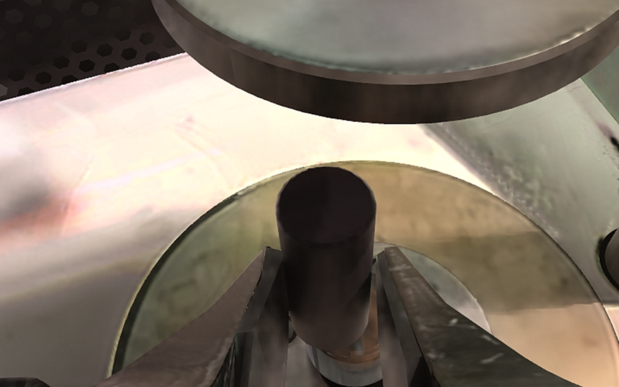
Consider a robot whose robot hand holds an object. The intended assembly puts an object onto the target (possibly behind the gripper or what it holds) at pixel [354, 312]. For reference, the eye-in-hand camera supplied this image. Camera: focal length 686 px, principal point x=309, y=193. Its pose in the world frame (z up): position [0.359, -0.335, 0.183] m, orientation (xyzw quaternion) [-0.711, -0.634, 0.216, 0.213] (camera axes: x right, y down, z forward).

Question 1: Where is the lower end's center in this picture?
x=329, y=314
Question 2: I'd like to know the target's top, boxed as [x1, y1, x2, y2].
[304, 267, 405, 360]
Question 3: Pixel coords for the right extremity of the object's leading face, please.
x=368, y=315
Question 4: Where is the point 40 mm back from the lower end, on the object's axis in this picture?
x=326, y=218
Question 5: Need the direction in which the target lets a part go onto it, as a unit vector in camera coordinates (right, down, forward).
[0.04, 0.58, 0.82]
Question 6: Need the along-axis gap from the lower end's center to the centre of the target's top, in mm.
5.8 mm
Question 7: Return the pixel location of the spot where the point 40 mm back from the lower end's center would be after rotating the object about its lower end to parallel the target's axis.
x=326, y=219
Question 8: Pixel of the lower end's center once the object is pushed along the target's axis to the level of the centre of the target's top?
x=329, y=325
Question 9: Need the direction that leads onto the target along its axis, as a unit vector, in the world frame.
[0.00, 0.00, -1.00]
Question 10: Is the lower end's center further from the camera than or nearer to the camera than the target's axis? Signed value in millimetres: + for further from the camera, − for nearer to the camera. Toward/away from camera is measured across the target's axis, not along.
-3.5
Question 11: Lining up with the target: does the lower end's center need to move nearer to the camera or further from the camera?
Further
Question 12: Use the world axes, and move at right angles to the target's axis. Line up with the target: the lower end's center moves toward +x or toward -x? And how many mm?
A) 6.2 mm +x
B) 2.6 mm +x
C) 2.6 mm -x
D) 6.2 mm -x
C
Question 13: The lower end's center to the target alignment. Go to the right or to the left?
Right
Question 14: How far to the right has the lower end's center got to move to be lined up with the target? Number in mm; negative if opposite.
+5.9
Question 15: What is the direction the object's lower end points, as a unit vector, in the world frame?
[0.00, 0.00, -1.00]
